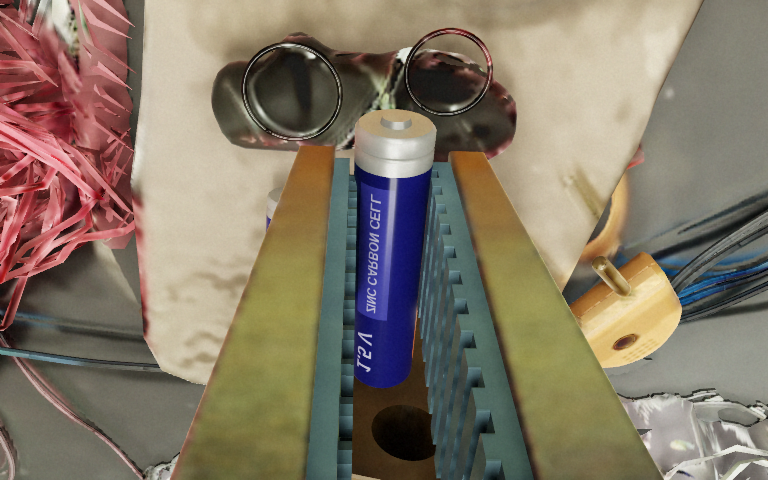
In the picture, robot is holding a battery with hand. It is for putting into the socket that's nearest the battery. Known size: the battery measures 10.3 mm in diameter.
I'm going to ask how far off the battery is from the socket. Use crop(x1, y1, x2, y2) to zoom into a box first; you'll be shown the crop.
crop(210, 120, 570, 480)
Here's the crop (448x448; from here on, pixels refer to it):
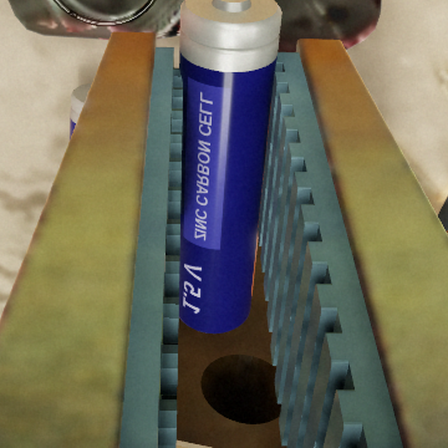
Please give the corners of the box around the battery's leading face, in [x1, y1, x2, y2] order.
[174, 279, 250, 336]
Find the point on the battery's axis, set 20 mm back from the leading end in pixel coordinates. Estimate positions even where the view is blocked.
(219, 189)
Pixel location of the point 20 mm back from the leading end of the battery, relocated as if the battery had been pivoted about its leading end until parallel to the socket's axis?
(235, 180)
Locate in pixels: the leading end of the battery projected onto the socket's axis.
(259, 327)
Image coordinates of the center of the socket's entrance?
(245, 387)
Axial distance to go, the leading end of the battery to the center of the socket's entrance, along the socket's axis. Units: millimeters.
11 mm
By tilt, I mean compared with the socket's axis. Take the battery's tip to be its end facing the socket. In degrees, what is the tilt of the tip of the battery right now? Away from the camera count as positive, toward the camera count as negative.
+7°
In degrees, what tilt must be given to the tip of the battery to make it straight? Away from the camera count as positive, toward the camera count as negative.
-7°
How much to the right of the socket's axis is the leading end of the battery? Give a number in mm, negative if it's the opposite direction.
-7
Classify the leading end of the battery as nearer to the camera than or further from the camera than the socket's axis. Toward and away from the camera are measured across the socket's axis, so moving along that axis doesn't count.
further
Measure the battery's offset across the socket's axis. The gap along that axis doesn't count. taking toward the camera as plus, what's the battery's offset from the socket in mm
-2 mm
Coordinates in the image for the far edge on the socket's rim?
(250, 355)
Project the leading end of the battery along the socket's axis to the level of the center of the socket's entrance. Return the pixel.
(201, 366)
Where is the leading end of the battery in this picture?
(212, 306)
